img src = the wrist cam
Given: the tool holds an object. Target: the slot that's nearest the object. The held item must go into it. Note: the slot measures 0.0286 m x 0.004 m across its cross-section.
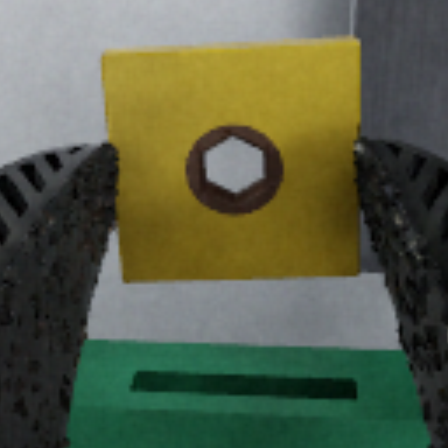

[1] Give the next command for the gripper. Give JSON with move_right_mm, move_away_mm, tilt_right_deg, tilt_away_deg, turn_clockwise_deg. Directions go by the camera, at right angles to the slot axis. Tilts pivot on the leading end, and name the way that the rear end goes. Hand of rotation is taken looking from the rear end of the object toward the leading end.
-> {"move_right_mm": -0.2, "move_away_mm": 0.2, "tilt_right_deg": 0, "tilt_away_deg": -3, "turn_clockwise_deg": 5}

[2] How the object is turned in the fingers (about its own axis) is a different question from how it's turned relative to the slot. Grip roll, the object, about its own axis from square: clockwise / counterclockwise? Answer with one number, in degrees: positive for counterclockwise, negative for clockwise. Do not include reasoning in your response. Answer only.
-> 1
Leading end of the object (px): (239, 274)
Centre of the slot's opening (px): (242, 385)
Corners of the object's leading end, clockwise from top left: (125, 270), (355, 264), (359, 277), (121, 284)
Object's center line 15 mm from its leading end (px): (233, 157)
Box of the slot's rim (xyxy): [129, 370, 357, 400]
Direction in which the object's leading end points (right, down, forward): [0.06, 0.94, 0.33]
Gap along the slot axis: 17 mm
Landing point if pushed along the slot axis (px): (244, 385)
